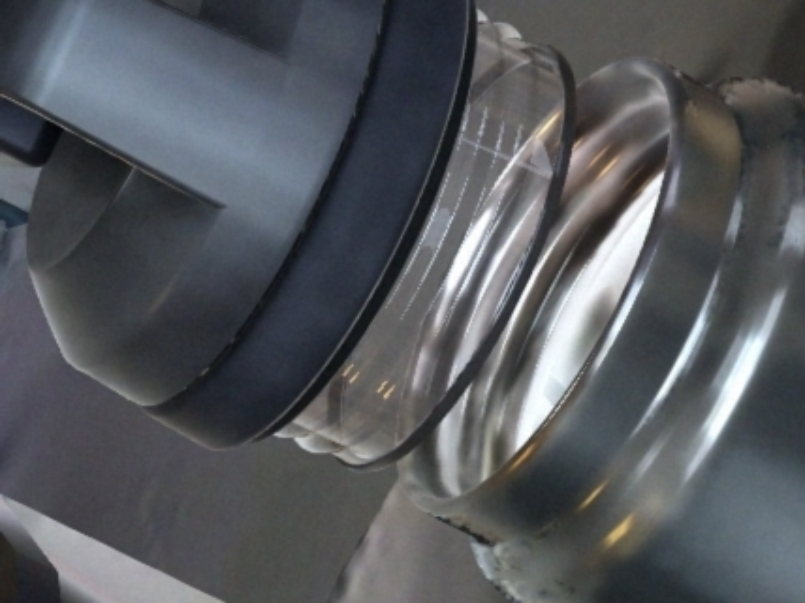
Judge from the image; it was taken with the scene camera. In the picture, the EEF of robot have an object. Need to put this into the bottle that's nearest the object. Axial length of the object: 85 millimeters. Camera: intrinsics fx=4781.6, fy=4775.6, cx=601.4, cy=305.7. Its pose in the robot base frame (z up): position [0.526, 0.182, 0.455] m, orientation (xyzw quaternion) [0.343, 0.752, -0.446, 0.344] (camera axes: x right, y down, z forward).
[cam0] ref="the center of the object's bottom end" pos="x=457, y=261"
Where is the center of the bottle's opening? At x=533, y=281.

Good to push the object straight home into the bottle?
Not yet. Shift the object 3 mm toward the top of the picture and 2 mm to the far side. Then guide it straight in.

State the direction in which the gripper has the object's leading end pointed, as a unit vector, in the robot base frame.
[-0.03, 0.02, -1.00]

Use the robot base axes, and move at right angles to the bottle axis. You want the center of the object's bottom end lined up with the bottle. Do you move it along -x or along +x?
-x

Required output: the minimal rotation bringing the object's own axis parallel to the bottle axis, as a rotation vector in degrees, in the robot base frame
[-1, -2, 0]

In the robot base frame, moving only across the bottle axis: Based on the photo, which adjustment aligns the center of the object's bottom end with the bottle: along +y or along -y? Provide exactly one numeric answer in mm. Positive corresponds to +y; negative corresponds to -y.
-3

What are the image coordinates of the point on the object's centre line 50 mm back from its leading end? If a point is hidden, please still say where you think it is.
x=154, y=111

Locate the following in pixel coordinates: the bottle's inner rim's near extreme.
x=612, y=322

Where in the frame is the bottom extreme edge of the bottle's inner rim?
x=420, y=494

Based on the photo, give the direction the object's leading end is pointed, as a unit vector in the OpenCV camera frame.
[0.84, 0.42, 0.34]

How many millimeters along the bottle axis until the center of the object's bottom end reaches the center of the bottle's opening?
13 mm

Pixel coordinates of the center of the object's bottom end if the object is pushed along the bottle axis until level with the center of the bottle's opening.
x=529, y=299

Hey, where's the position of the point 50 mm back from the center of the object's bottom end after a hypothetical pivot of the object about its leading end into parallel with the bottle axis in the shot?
x=160, y=105
